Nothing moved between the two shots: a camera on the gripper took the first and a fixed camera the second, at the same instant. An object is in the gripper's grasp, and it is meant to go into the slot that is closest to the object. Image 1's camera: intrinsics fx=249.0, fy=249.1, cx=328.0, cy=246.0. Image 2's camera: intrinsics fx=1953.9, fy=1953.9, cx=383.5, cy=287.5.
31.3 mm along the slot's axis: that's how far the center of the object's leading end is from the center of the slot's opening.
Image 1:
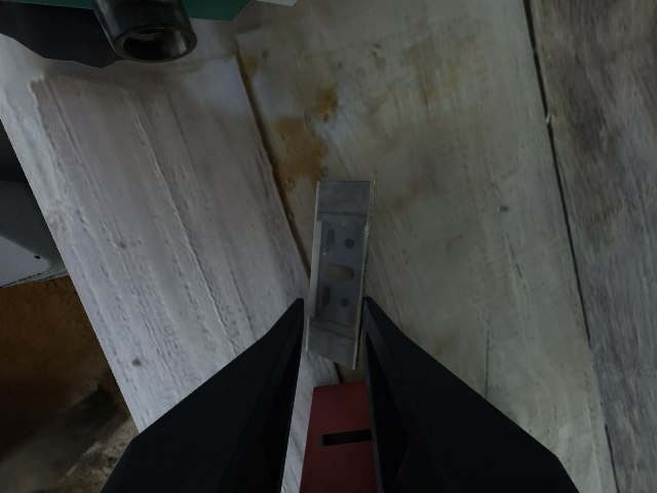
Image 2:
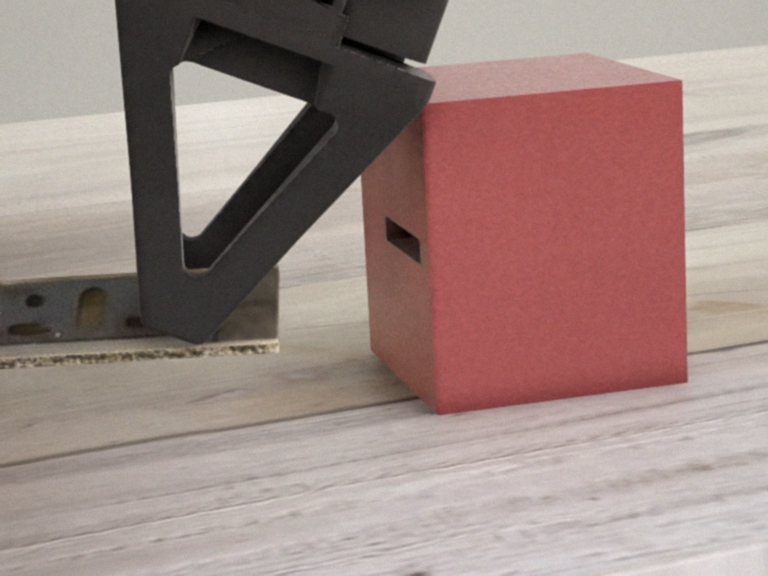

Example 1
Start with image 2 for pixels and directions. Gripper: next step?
Swing the object's rear end 3.0° toward the bottom of the picture and 14.0° toward the viewer, pivoting on its leading end. Turn it 27.7° anticlockwise, as seen from its rear end. Move the object 12 mm toward the top of the picture and 3 mm away from the viewer. Then push it straight in.
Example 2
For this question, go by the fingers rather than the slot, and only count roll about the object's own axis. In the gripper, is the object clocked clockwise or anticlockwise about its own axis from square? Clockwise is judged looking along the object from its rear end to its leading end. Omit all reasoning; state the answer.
Clockwise
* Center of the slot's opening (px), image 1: [355, 436]
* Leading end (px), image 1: [330, 358]
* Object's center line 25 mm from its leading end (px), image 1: [334, 307]
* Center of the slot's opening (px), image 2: [402, 239]
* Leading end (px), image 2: [278, 307]
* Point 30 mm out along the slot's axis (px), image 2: [275, 253]
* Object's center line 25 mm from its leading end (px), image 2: [168, 313]
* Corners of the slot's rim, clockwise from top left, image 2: [385, 215], [419, 239], [420, 264], [386, 239]
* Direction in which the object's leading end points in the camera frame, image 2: [1.00, -0.06, 0.00]
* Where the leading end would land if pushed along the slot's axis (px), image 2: [411, 291]
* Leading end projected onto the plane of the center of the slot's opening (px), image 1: [341, 417]
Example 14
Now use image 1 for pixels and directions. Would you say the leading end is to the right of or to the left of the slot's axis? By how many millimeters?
5 mm left
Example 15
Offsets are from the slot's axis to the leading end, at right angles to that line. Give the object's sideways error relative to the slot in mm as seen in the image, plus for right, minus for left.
-5 mm
